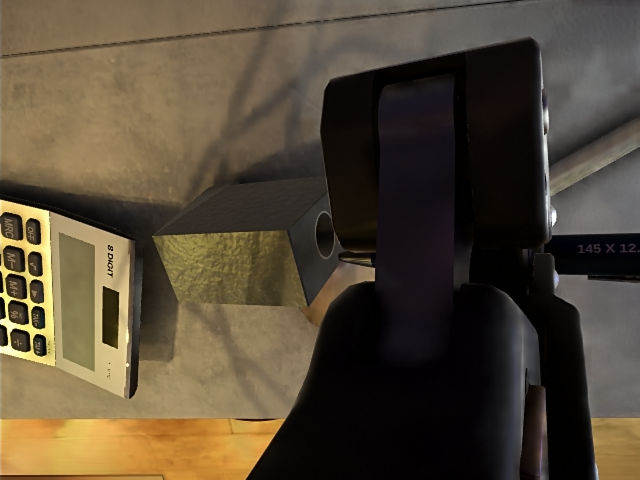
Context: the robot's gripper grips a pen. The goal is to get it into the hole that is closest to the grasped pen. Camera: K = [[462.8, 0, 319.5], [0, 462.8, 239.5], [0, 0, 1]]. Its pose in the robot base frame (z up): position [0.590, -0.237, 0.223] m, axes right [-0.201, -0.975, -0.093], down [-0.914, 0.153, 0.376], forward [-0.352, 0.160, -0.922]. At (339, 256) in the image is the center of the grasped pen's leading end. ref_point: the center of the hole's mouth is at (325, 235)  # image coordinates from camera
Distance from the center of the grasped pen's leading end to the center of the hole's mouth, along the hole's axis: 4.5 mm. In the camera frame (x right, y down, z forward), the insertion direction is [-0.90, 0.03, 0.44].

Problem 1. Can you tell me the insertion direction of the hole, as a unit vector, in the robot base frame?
[0.00, 0.95, -0.31]
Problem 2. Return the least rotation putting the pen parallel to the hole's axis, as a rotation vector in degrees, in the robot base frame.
[1, 0, 0]
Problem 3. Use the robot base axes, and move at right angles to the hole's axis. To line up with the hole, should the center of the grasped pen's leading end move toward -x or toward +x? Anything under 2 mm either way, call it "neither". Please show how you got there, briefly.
Move toward the bottom of the picture ≈ -8.4 mm, along [-0.91, 0.13, 0.39]
Move away from the viewer ≈ -2.5 mm, along [-0.41, -0.28, -0.87]
x: -8.4 × -0.91 + -2.5 × -0.41 = 8.7 mm
=> +x
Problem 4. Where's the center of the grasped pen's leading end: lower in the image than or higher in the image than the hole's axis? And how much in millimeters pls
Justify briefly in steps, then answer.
Leading end at (339, 256), hole at (325, 235)
Gap along the axis ≈ 4.5 mm
Pushed straight in, it lands at (328, 257)
Its miss has a component of 22.1 px toward the bottom of the picture
Scale that way ≈ 2.64 px/mm
Offset = 22.1 / 2.64 = 8.4 mm
=> Lower, 8.4 mm
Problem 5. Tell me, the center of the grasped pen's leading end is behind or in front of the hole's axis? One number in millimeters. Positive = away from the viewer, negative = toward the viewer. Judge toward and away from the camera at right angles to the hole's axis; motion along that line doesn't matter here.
2.5
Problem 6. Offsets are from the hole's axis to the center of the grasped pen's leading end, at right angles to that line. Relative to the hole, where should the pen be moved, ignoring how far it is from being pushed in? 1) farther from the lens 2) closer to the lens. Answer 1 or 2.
2
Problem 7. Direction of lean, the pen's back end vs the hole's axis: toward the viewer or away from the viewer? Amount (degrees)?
Toward, 1 degree
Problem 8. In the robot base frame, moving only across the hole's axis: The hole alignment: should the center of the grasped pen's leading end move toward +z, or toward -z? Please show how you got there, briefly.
Move toward the bottom of the picture ≈ -8.4 mm, along [-0.91, 0.13, 0.39]
Move away from the viewer ≈ -2.5 mm, along [-0.41, -0.28, -0.87]
z: -8.4 × 0.39 + -2.5 × -0.87 = -1.1 mm
=> -z
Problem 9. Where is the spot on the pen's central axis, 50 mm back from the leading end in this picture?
(478, 255)
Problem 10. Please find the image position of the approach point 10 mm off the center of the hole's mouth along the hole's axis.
(350, 234)
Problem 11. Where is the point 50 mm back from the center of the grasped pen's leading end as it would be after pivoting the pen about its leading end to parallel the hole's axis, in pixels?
(479, 254)
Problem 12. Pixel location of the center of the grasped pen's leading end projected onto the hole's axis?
(336, 234)
